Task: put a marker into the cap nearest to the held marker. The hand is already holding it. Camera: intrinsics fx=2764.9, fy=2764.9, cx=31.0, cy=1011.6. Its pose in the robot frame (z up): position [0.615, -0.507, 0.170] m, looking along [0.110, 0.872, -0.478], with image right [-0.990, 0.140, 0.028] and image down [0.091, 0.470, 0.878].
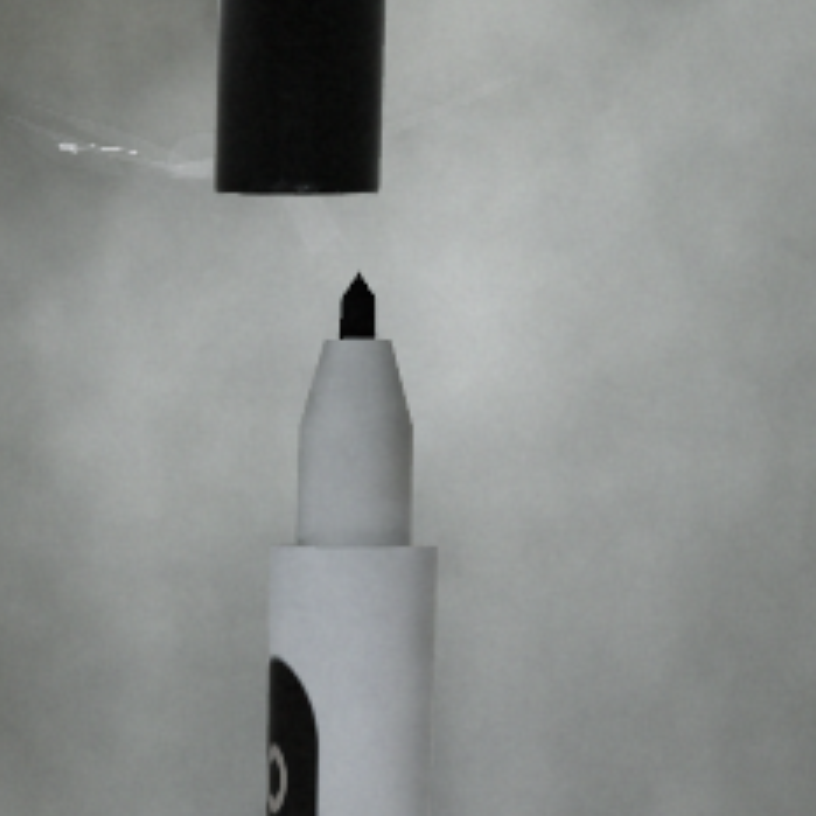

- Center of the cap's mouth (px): (297,194)
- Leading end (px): (358,270)
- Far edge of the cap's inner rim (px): (297,195)
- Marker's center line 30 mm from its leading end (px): (348,778)
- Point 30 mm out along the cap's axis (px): (285,681)
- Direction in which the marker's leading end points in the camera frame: [0.00, -0.98, -0.19]
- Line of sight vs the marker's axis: 86 degrees
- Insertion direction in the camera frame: [0.00, -0.96, -0.27]
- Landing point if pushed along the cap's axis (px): (361,191)
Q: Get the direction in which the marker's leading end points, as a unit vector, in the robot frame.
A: [-0.11, -0.63, -0.77]
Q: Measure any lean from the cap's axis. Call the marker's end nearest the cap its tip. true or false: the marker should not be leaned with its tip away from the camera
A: true
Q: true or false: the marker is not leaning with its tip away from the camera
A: false
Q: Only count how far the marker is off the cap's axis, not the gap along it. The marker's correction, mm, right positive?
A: -3.8 mm
